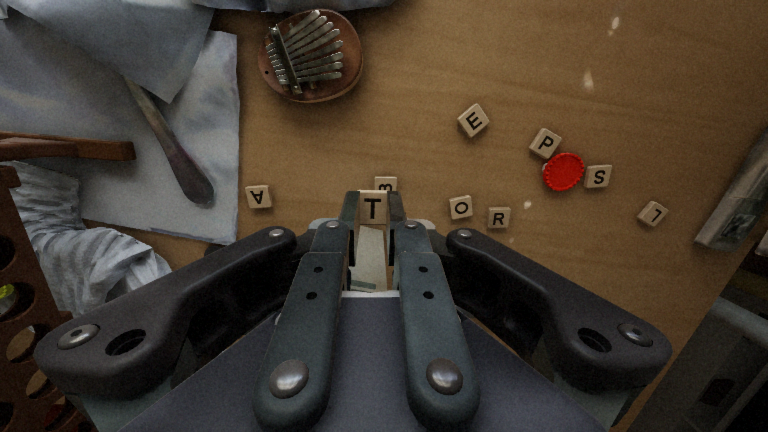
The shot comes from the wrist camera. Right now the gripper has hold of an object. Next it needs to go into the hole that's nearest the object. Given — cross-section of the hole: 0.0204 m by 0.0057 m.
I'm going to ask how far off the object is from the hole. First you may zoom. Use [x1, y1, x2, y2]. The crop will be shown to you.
[300, 130, 470, 300]
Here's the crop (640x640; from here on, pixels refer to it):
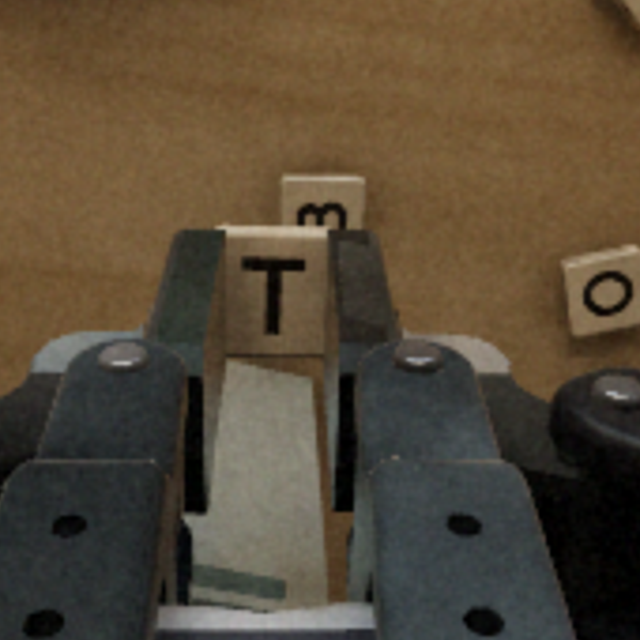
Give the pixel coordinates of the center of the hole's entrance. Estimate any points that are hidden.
(219,578)
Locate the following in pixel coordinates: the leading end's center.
(274,355)
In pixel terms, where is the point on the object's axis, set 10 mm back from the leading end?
(275,289)
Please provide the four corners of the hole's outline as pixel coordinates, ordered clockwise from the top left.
(155,555), (284,579), (285,602), (151,577)
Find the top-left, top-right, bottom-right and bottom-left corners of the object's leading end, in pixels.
(211,350), (336,352), (338,361), (209,358)
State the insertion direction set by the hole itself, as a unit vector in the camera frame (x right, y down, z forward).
[-0.24, 0.92, 0.32]
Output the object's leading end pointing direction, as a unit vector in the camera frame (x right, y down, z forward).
[-0.03, 0.96, 0.27]
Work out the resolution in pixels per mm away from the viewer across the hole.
3.8
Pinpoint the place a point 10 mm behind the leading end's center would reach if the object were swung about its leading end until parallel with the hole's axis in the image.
(289,292)
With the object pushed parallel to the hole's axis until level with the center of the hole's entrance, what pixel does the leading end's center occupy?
(225,556)
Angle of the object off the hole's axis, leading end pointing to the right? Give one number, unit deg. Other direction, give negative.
+12.0
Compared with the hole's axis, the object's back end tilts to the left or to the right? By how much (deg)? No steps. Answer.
12.0° left
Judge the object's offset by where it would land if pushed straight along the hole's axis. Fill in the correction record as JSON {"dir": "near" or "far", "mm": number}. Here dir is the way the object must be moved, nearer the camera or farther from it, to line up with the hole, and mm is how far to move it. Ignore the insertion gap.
{"dir": "near", "mm": 6.3}
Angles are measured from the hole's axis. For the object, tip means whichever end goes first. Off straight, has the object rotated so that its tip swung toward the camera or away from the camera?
Toward the camera
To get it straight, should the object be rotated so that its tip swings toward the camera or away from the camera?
Away from the camera
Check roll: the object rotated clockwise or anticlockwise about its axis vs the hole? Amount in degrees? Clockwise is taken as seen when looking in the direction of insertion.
0.6° clockwise
